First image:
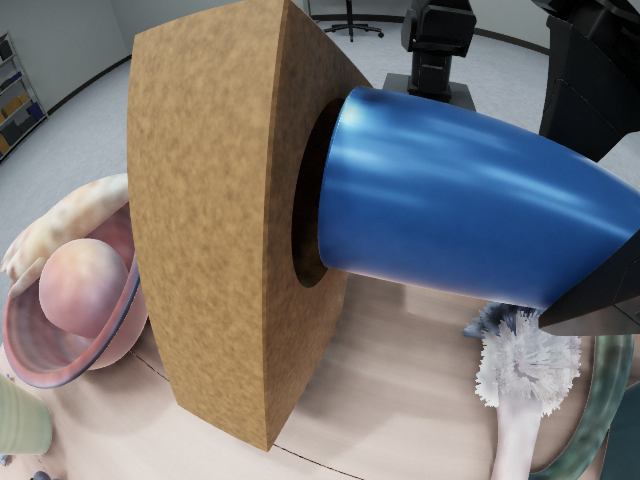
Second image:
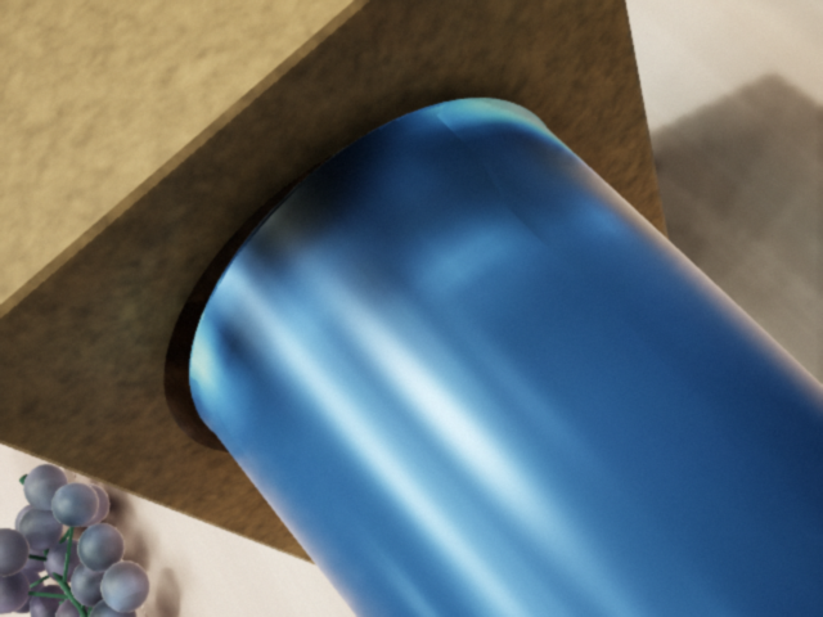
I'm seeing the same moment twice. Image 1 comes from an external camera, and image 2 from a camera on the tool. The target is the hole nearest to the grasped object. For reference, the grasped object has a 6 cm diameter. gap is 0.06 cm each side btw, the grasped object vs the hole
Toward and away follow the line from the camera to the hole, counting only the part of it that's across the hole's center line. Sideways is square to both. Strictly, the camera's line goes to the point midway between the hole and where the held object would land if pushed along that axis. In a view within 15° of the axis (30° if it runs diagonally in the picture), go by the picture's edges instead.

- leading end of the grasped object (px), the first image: [348, 177]
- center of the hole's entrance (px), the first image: [332, 194]
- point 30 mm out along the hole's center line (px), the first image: [425, 212]
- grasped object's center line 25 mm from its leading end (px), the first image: [424, 193]
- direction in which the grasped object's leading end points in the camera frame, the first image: [-0.94, -0.23, 0.25]
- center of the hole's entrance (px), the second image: [362, 302]
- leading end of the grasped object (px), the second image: [385, 284]
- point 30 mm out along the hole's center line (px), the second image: [493, 454]
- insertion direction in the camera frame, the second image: [-0.58, -0.65, 0.49]
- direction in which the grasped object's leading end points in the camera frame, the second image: [-0.60, -0.65, 0.47]
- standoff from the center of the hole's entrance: 4 mm
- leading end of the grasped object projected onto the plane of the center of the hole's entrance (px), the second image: [369, 267]
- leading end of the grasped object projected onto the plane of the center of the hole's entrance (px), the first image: [337, 175]
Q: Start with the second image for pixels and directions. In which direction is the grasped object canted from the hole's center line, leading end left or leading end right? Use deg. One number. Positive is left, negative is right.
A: +1
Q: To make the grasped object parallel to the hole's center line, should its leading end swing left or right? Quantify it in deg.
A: 1 degree right
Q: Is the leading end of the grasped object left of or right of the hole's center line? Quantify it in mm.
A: 4 mm right
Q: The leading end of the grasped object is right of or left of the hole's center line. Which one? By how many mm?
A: 4 mm right
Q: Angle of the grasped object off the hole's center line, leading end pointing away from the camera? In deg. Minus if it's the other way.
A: -1
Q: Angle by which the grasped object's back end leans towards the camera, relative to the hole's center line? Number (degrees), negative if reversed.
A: -1
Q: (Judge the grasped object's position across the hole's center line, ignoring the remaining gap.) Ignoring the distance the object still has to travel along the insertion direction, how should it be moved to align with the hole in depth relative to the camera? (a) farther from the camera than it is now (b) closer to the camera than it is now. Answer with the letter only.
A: a
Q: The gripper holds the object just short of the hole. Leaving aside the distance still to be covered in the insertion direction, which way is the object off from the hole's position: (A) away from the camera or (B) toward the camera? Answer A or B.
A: B
